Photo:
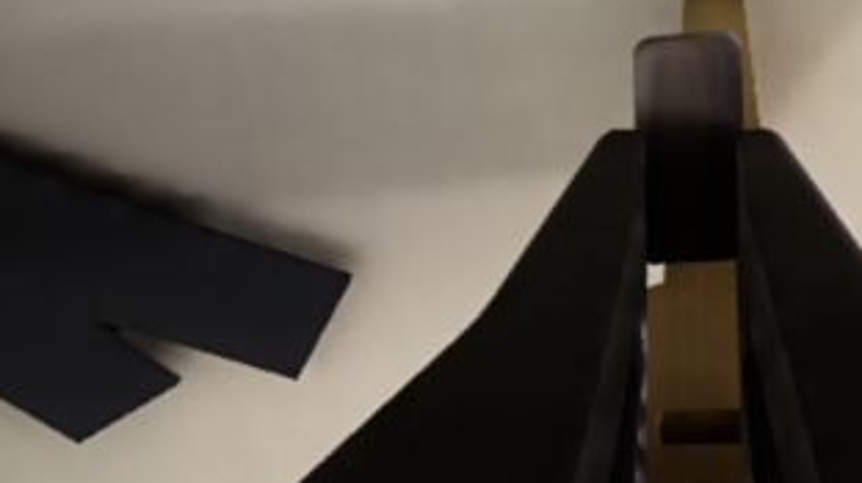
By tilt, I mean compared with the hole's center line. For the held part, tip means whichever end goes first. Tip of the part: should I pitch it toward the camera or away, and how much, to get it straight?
Away, 17°
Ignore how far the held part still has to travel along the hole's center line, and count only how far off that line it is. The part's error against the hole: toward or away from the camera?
Away
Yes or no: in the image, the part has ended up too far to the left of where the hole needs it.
Yes
